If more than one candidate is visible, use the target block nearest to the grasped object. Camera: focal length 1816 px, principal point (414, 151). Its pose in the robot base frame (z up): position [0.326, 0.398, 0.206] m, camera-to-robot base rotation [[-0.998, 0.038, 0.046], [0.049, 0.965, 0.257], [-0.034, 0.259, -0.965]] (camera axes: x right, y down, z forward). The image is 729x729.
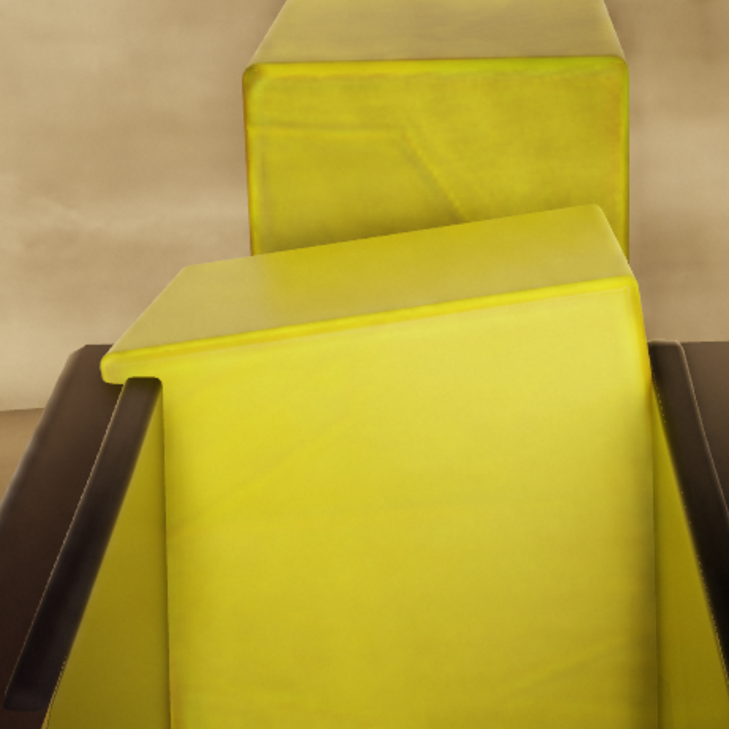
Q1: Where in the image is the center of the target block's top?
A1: (438, 247)
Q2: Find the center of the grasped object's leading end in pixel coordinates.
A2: (421, 437)
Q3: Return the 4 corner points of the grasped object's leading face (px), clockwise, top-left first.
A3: (179, 265), (600, 201), (661, 606), (249, 664)
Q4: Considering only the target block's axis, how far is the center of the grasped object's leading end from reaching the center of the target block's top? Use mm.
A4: 15.0 mm
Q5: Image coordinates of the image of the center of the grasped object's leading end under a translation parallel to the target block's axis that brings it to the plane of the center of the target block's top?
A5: (427, 357)
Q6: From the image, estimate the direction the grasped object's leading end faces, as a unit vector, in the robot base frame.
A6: [0.01, 0.15, -0.99]
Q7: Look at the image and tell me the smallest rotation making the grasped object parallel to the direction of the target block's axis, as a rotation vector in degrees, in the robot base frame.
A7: [-8, 1, 0]
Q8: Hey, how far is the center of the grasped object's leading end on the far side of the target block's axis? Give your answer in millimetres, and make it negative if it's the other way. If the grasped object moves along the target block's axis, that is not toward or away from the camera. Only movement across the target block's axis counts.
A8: 9.0
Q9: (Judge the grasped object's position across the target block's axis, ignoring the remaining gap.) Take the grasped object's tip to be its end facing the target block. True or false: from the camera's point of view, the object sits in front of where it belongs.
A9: False
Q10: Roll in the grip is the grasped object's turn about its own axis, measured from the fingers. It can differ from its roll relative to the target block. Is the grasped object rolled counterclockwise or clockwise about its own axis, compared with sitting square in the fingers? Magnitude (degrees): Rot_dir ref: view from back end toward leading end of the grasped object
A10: 8.9° counterclockwise
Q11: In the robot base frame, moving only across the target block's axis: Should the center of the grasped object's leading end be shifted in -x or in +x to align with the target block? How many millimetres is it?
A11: 1.2 mm -x
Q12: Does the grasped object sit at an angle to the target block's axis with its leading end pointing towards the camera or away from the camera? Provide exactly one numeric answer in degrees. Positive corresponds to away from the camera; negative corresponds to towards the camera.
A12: 8.4
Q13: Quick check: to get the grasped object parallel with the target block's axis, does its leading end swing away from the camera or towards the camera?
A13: Towards
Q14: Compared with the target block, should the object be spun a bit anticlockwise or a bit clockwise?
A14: clockwise
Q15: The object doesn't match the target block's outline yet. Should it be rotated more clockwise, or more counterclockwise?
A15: It should be rotated more clockwise.
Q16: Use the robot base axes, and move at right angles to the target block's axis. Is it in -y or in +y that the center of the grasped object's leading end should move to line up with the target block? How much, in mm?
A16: 8.9 mm -y
